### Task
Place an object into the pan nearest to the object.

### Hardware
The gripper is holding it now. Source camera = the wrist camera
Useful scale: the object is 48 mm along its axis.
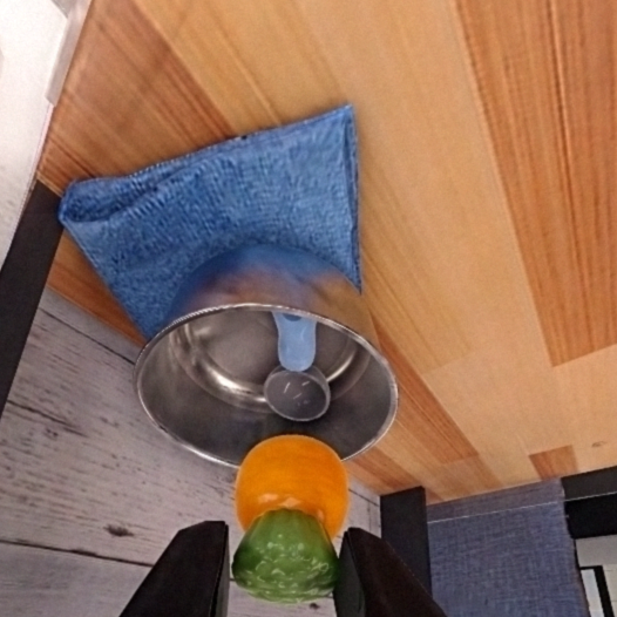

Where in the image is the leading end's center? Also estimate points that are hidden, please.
(292, 473)

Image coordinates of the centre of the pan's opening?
(269, 416)

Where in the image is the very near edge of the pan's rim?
(269, 311)

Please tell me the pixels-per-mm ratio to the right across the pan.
2.2

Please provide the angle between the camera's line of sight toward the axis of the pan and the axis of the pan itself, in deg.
55 degrees

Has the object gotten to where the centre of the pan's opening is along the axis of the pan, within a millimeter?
no

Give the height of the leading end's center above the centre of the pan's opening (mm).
39 mm

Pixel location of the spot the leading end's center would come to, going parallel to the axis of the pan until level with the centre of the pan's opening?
(296, 383)

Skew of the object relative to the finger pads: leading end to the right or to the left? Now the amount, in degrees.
right, 2 degrees

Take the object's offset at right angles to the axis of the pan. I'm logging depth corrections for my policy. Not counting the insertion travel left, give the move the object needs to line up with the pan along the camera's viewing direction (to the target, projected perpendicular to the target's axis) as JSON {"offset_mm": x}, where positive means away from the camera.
{"offset_mm": 23}

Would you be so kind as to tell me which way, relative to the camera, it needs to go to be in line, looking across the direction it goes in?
Away from the camera

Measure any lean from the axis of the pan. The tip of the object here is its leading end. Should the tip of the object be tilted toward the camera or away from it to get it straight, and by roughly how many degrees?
Toward the camera, 22°

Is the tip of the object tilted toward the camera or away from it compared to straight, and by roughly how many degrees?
Away from the camera, 22°
